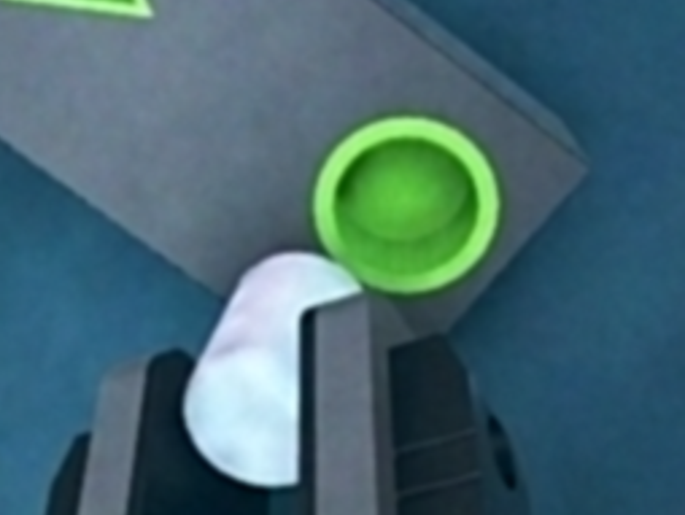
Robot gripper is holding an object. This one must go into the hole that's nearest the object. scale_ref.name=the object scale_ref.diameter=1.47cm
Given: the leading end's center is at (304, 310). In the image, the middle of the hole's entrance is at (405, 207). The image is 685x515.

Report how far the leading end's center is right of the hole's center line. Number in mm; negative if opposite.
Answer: -10.5

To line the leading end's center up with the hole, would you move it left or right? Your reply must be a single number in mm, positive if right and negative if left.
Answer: 10.5

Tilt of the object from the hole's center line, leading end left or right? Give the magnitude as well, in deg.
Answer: Right, 9°

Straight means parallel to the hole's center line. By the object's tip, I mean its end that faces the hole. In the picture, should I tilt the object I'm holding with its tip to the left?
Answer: Yes

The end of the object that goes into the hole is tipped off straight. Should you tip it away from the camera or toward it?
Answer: away

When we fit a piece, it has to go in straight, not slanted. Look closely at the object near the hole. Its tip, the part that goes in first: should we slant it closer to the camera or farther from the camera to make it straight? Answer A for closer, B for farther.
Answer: B

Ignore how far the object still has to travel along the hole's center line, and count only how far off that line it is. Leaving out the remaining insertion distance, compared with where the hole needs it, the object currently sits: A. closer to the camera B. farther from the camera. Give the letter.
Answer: B

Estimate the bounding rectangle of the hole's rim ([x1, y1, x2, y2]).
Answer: [332, 135, 479, 275]

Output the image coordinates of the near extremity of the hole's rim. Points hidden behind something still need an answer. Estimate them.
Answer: (407, 135)

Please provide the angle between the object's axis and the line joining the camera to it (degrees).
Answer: 32°

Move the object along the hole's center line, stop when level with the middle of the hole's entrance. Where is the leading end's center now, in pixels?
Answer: (307, 286)
